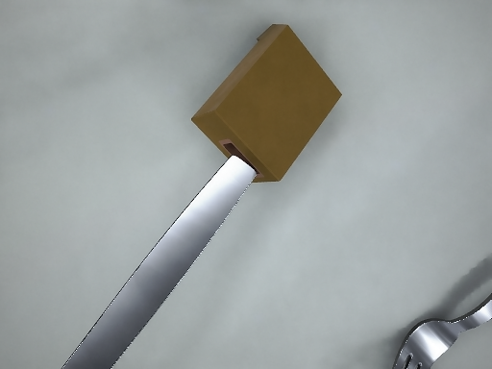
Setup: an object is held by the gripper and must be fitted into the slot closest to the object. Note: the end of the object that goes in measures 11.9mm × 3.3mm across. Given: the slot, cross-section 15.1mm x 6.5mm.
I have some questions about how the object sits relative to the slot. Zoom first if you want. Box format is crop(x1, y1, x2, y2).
crop(150, 120, 320, 290)
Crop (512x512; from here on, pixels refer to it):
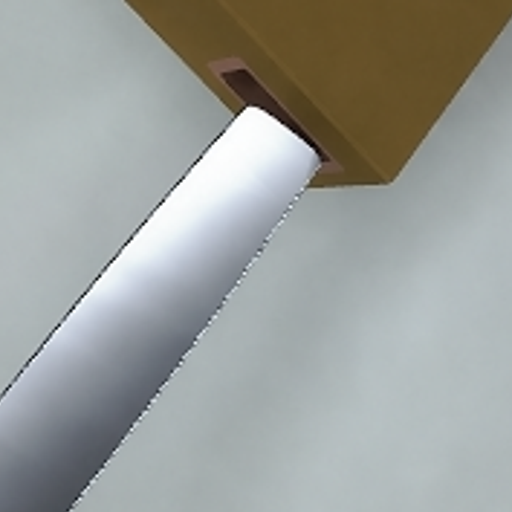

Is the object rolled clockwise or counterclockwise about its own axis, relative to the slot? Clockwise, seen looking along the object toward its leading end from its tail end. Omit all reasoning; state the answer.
Counterclockwise
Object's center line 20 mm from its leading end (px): (172, 279)

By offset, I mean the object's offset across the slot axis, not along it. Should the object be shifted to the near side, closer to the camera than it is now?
No

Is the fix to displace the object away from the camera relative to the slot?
Yes
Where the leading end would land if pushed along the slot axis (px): (311, 98)
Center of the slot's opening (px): (274, 117)
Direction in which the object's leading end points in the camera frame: [0.56, -0.74, 0.37]
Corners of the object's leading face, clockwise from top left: (248, 99), (326, 158), (319, 167), (242, 110)
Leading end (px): (284, 133)

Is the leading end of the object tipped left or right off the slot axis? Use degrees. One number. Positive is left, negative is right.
0

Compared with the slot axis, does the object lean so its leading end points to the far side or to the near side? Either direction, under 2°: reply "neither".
neither
